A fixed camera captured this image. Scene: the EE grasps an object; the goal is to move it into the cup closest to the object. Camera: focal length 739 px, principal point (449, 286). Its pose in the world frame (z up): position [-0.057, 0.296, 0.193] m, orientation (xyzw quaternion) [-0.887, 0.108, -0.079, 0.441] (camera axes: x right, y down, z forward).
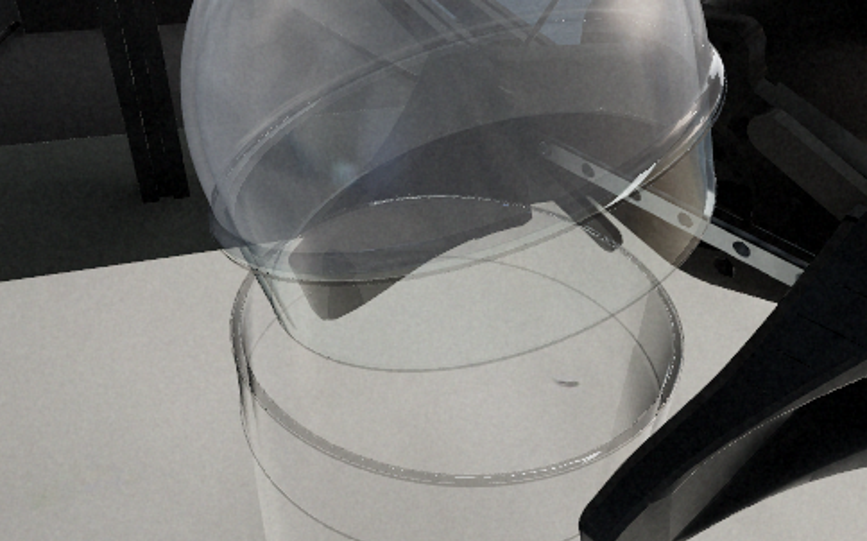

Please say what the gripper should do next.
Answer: Swing the object's rear end 19° right, pivoting on its leading end. Shift the object 2.9 mm left and 3.0 mm closer to the camera. Then push it straight in.

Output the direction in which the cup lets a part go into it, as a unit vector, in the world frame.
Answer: [0.00, 0.00, -1.00]

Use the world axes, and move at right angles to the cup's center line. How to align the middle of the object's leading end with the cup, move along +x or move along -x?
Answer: -x

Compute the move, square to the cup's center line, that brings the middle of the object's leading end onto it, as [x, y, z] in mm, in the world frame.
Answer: [-3.7, -1.9, 0.0]
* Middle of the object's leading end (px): (480, 214)
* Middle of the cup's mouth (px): (458, 304)
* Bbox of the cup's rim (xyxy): [240, 198, 672, 473]
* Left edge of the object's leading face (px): (278, 258)
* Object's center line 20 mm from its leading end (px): (449, 115)
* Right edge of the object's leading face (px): (711, 164)
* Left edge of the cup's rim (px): (248, 289)
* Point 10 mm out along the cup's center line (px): (461, 262)
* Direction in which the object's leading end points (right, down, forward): [0.28, 0.78, 0.56]
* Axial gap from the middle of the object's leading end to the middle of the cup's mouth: 18.9 mm
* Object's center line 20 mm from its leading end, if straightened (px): (489, 111)
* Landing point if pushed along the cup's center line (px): (473, 296)
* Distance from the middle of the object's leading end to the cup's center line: 4.2 mm
